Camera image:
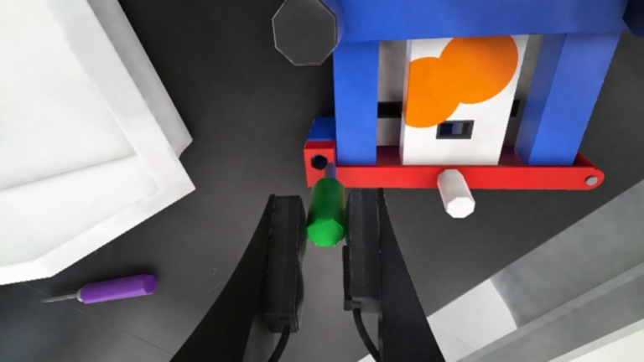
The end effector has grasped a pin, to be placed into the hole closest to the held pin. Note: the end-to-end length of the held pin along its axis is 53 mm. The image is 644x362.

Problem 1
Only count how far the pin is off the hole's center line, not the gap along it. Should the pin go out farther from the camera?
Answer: Yes
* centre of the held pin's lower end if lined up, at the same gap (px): x=316, y=171
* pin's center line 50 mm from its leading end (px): x=325, y=228
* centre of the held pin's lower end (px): x=331, y=164
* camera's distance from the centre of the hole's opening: 18.0 cm
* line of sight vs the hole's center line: 30 degrees
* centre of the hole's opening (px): x=319, y=162
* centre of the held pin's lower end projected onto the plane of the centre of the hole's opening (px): x=332, y=155
